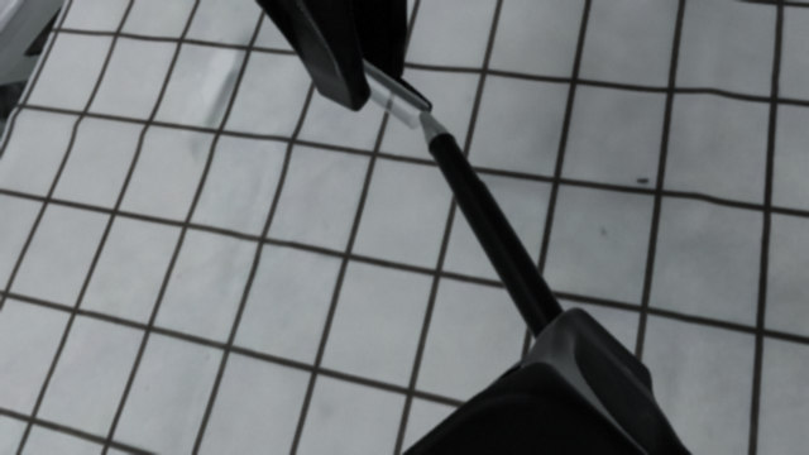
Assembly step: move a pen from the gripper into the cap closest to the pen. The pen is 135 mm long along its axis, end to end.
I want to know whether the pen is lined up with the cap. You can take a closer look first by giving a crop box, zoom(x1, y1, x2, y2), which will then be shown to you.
zoom(380, 40, 540, 200)
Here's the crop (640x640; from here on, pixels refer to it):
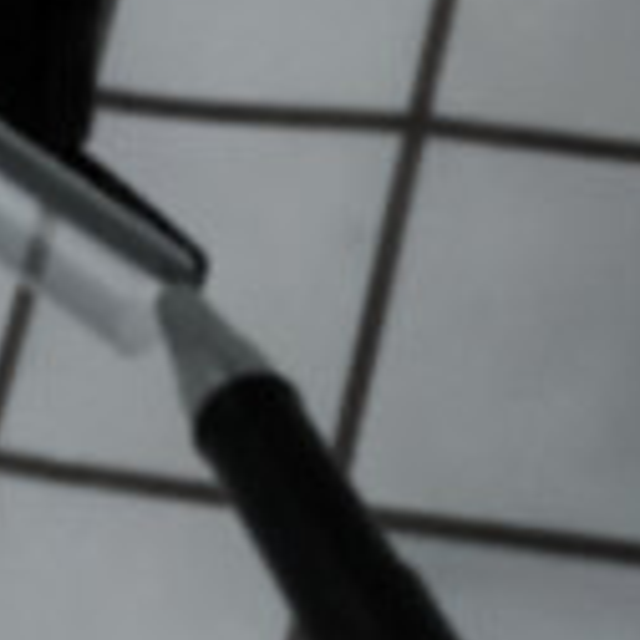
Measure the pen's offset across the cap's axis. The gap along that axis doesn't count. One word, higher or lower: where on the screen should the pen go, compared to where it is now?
lower
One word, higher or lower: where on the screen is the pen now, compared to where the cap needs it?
higher
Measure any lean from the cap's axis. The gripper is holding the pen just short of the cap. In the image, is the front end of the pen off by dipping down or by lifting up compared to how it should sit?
up
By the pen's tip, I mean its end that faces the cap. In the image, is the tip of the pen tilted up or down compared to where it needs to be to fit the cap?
up
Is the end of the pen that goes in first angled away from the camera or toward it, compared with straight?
away
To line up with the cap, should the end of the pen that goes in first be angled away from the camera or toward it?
toward
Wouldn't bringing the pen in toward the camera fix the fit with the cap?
No
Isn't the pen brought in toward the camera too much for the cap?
Yes
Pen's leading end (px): (174, 299)
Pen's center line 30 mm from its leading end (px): (322, 547)
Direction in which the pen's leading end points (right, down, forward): [-0.32, -0.69, 0.64]
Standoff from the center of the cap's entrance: 4.0 mm
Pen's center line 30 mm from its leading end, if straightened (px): (476, 512)
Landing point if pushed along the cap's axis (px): (137, 273)
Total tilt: 29°
